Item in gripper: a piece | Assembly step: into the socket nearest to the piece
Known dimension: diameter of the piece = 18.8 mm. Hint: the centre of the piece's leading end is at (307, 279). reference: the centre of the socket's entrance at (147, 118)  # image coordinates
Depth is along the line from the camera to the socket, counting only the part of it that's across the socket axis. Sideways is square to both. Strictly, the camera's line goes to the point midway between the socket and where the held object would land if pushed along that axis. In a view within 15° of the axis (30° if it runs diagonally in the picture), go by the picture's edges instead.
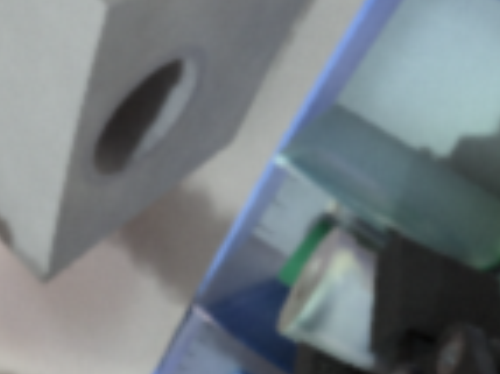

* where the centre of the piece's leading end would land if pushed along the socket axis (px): (142, 140)

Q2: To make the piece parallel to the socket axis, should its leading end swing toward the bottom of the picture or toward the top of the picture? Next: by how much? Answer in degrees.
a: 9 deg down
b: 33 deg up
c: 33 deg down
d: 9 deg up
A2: d

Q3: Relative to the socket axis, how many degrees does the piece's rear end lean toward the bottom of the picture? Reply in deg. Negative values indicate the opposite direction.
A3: -9

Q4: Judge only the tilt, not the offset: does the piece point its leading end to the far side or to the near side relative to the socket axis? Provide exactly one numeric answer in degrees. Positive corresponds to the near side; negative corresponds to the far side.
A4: 11
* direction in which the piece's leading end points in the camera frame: [-0.85, -0.52, -0.06]
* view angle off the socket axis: 69 deg

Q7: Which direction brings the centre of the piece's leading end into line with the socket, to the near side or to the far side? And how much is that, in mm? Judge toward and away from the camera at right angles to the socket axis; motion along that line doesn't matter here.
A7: near side, 5.0 mm

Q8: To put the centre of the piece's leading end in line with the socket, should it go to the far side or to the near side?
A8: near side
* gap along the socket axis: 35.2 mm
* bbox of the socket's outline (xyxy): [92, 57, 197, 175]
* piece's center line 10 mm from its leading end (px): (362, 308)
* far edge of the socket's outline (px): (164, 134)
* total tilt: 14 deg
